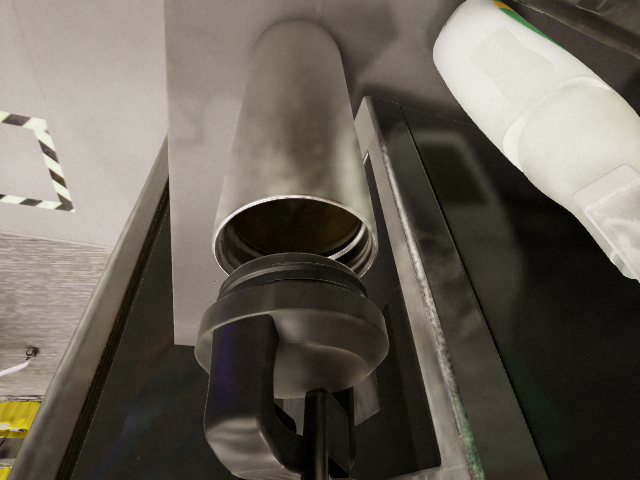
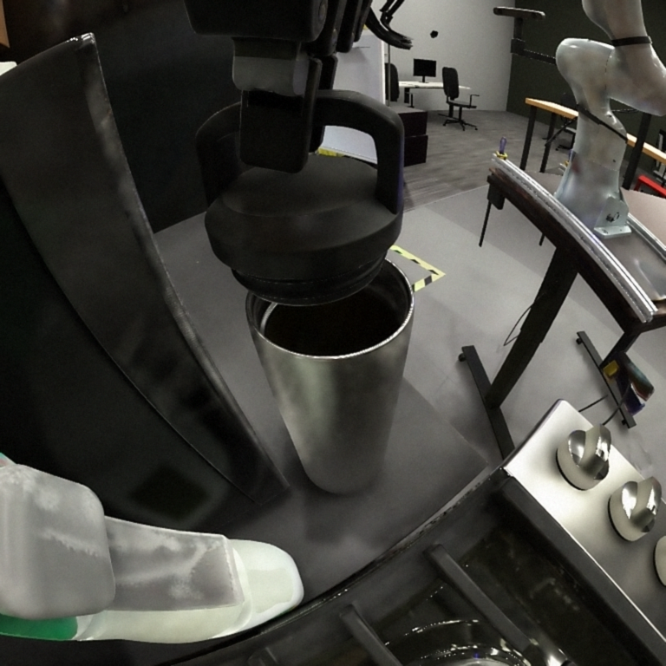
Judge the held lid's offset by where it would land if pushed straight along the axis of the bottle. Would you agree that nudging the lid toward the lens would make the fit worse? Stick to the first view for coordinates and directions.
No
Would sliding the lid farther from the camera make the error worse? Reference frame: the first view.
Yes
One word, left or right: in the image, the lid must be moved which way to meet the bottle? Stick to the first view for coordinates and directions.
right
